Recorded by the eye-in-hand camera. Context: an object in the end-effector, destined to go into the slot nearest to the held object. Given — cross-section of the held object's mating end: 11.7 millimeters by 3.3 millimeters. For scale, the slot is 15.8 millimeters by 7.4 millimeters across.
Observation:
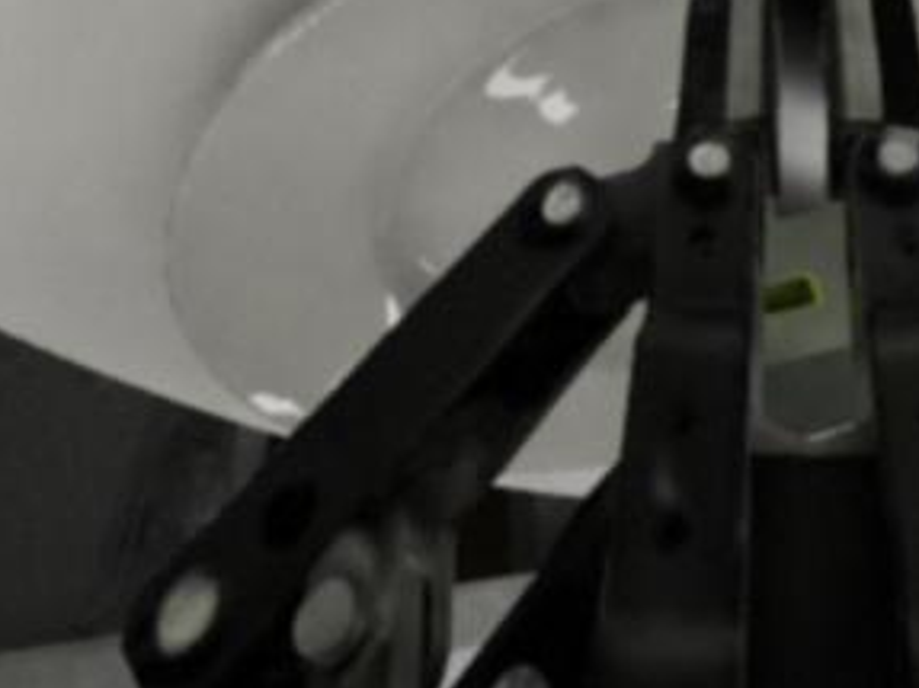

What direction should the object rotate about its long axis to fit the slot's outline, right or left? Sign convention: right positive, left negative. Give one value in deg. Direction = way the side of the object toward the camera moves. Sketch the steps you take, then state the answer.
Across its leading end, its midline runs from [772, 214] to [822, 203]
Matched to the slot, that would run from [773, 215] to [822, 202]
So it's rolled about 2° left
Answer: +2
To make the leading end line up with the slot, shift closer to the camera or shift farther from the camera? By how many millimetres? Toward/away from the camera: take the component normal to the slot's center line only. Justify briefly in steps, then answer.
Leading end at [797, 209], slot at [781, 296]
Gap along the axis ≈ 34.4 mm
Pushed straight in, it lands at [780, 296]
Its miss has a component of 0.1 px farther from the camera
Scale that way ≈ 3.87 px/mm
Offset = 0.1 / 3.87 = 0.0 mm
Answer: 0.0 mm
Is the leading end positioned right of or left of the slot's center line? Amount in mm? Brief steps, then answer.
Leading end at [797, 209], slot at [781, 296]
Gap along the axis ≈ 34.4 mm
Pushed straight in, it lands at [780, 296]
Its miss has a component of 0.5 px left
Scale that way ≈ 4.19 px/mm
Offset = 0.5 / 4.19 = 0.1 mm
Answer: Left, 0.1 mm
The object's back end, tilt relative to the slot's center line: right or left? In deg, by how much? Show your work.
Leading end at [797, 209]
50 mm back along its center line: [798, 43]
If it were straight, that would be at [831, 41]
The difference has a component of 31.6 px left
At about 5.56 px/mm, that's 31.6 / 5.56 = 5.7 mm
Its back end leans asin(5.7 / 50) = 7° that way, so its leading end points right
Answer: Left, 7°
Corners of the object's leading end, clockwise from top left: [771, 208], [820, 197], [824, 209], [774, 220]
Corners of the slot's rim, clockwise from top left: [745, 289], [807, 275], [817, 303], [753, 317]
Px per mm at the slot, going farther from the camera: 3.9
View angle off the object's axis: 35°
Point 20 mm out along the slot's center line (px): [790, 247]
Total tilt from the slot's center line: 7°
